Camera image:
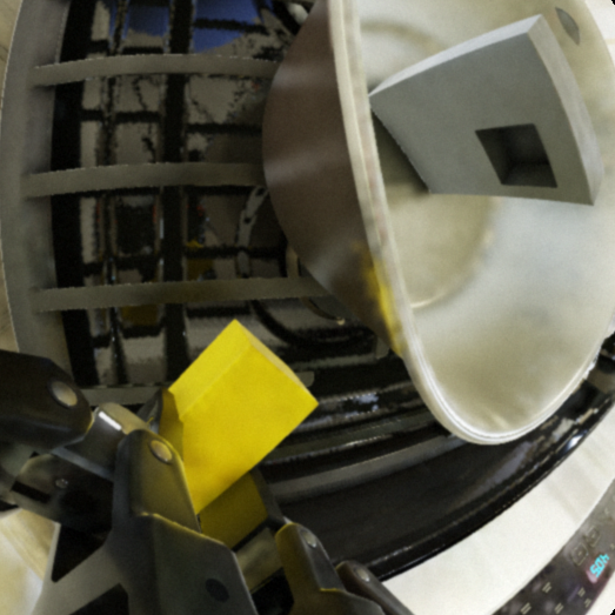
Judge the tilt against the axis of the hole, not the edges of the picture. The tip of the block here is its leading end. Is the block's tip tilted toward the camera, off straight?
No.

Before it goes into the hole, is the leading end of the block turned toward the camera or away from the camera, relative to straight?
away

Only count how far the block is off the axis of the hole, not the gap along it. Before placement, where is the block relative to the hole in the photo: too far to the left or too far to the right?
It's too far to the left.

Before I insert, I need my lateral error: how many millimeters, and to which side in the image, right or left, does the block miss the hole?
18.6 mm, left

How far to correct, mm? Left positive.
-18.6 mm
